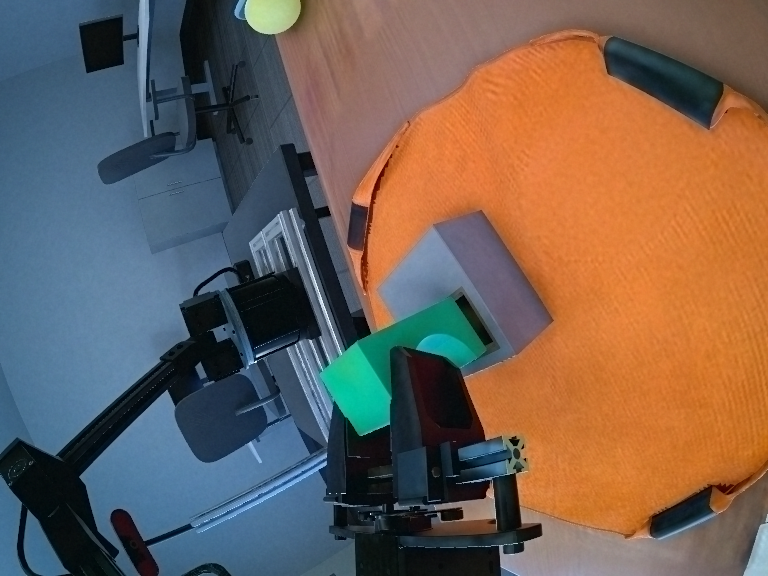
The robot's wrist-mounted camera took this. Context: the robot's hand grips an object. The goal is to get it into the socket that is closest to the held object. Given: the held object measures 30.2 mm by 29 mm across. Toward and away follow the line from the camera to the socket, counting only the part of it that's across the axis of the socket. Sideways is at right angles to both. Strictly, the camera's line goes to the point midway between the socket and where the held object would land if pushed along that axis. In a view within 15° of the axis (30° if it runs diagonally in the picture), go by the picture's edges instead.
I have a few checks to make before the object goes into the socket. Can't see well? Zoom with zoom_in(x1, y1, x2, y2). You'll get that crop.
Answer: zoom_in(300, 250, 550, 500)
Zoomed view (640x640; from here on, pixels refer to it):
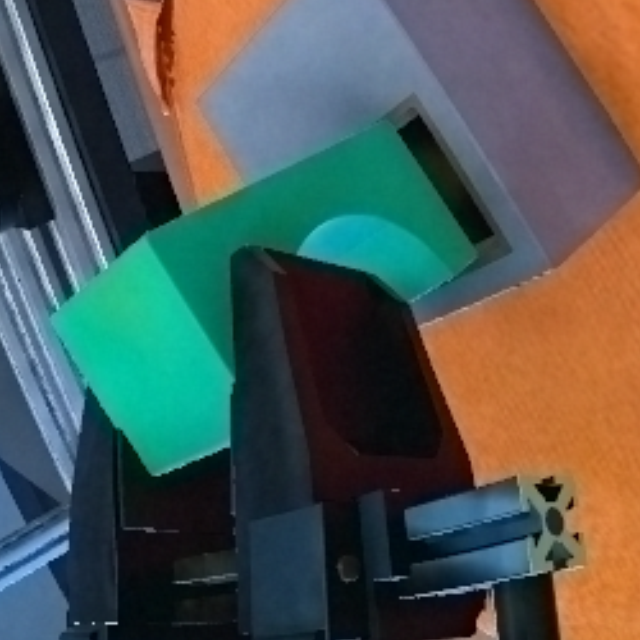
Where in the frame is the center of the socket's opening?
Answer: (408, 206)
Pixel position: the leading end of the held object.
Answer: (377, 224)
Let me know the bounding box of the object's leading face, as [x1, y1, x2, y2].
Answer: [286, 117, 480, 320]
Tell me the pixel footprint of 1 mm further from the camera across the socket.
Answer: 3.5
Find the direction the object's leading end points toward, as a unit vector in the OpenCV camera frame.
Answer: [0.65, -0.23, 0.72]
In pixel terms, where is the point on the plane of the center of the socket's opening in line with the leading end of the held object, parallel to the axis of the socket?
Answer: (407, 205)
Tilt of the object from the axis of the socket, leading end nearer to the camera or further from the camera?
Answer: further
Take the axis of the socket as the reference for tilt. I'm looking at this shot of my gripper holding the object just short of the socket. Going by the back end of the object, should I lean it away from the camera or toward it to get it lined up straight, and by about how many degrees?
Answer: Away from the camera, 13°
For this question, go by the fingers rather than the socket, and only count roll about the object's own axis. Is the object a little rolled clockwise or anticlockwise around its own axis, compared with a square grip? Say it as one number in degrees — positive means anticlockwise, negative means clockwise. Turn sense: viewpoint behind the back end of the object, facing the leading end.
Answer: 2
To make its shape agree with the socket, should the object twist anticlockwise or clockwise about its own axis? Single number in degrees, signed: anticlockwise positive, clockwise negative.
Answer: -2
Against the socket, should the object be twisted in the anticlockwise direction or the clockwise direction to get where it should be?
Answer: clockwise
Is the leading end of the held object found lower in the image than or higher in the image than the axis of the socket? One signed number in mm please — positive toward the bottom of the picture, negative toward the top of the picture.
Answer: 0
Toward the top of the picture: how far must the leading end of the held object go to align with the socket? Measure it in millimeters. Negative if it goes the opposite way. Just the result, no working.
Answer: 0
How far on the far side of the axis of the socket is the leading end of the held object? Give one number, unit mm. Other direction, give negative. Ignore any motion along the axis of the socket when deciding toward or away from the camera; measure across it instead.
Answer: 0
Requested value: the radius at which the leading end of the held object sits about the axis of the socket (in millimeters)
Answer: 0 mm
